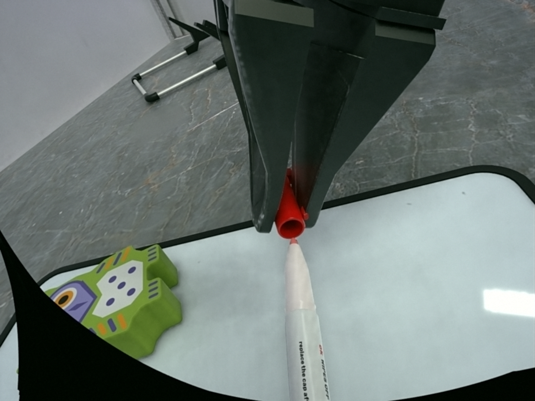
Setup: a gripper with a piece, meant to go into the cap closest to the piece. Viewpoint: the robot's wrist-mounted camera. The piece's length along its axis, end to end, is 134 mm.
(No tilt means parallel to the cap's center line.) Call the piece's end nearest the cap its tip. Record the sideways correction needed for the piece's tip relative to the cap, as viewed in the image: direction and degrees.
Left, 9°

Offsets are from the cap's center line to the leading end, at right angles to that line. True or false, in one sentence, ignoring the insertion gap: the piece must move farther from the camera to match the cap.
False, it must not move farther from the camera.

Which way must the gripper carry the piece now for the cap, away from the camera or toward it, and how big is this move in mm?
Toward the camera, 2 mm.

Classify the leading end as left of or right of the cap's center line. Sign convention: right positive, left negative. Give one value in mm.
0

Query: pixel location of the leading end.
(293, 238)

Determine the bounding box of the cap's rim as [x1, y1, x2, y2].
[279, 219, 302, 237]

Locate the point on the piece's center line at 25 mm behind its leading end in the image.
(299, 296)

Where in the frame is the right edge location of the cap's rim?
(302, 225)

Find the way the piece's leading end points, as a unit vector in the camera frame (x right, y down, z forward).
[-0.02, -0.64, 0.77]

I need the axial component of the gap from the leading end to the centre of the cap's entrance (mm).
3

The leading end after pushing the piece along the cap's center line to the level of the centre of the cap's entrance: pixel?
(291, 232)

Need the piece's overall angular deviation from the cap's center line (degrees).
9
